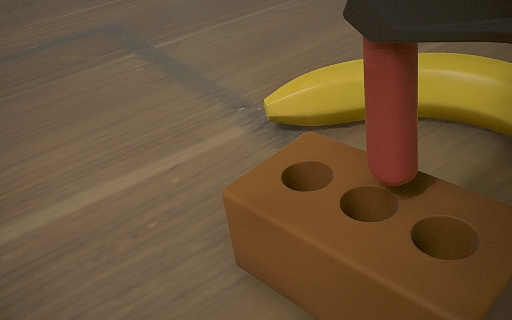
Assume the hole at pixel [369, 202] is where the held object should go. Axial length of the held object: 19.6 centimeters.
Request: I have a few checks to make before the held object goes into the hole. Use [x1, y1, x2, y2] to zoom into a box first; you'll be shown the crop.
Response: [230, 0, 490, 260]
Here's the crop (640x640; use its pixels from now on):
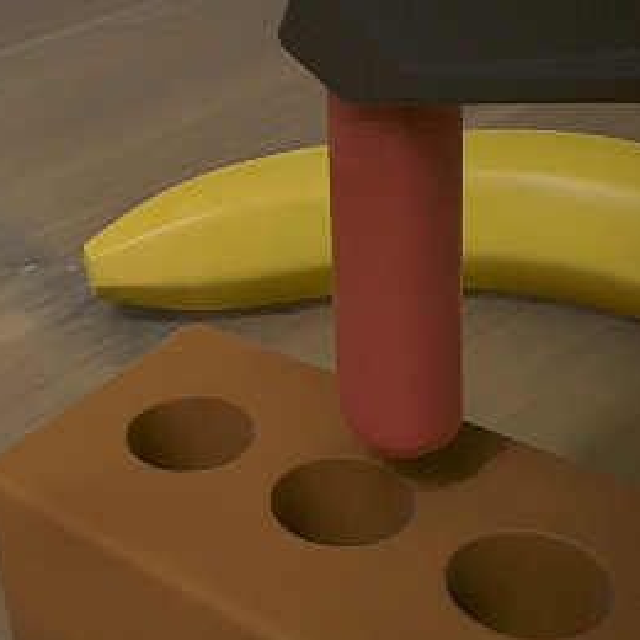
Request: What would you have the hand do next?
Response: Move the held object 8 mm to the left and 6 mm nearer to the camera. Then guide it straight in.
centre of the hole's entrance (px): [342, 499]
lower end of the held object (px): [399, 439]
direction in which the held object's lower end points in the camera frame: [0.11, 0.81, 0.58]
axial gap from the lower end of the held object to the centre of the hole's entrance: 6 mm
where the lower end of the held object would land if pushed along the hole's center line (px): [397, 473]
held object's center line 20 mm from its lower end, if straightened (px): [404, 318]
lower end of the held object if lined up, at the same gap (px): [342, 465]
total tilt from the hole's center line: 1°
